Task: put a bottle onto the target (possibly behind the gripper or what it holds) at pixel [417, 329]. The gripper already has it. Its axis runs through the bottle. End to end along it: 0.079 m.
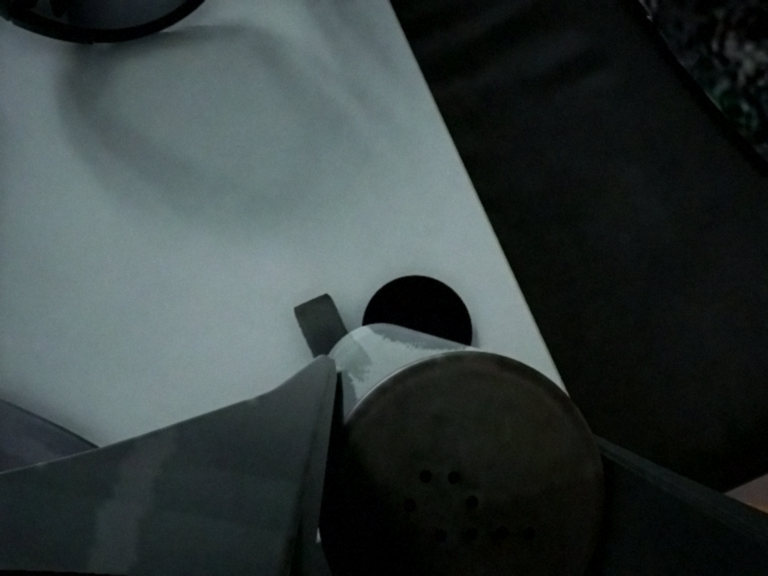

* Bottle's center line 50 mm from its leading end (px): [417, 432]
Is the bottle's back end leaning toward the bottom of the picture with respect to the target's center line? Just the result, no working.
Yes
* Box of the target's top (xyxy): [361, 274, 472, 386]
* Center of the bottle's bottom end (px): [381, 384]
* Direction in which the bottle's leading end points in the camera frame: [-0.12, 0.03, 0.99]
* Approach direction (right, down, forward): [-0.10, 0.24, 0.96]
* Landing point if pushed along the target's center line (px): [378, 386]
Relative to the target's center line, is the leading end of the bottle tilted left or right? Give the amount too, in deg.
Left, 1.4 deg
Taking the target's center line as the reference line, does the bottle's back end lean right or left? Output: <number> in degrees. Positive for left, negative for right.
-1.4
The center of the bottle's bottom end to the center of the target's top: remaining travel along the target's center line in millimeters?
Hard to tell when looking along the axis: roughly 0 to 14 mm. A side view would help.
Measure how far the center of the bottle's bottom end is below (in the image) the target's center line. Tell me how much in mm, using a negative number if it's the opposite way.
16.5
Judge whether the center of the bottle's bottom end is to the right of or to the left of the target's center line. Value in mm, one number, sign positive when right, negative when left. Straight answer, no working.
-11.6
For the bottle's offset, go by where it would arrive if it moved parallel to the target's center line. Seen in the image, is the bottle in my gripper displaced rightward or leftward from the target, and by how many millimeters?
Leftward, 11.6 mm
